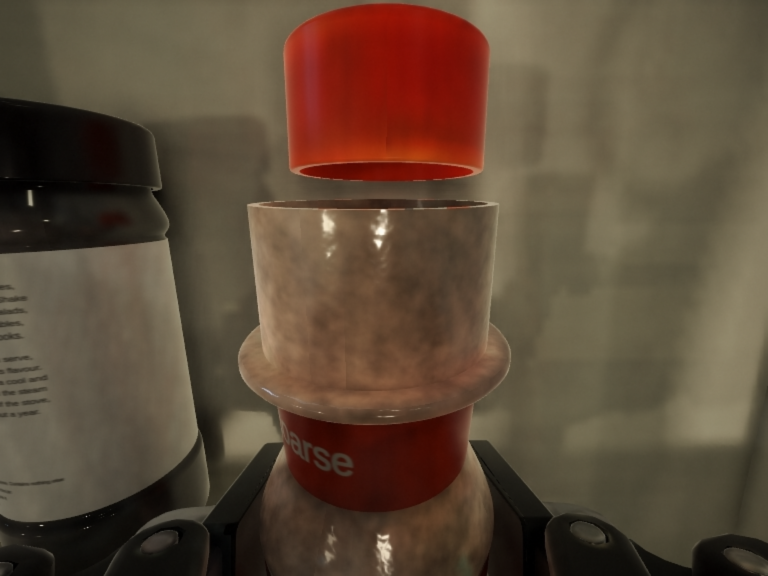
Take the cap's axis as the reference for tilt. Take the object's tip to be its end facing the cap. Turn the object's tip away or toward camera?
away
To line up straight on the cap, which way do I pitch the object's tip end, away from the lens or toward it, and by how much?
Away from the lens, 3.5°
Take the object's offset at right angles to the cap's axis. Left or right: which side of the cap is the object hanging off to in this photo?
left
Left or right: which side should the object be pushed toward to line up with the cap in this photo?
right
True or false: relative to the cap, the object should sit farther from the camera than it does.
True
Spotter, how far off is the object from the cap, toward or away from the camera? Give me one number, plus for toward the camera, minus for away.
+27 mm
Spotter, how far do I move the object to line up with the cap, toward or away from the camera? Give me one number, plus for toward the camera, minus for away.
-27 mm
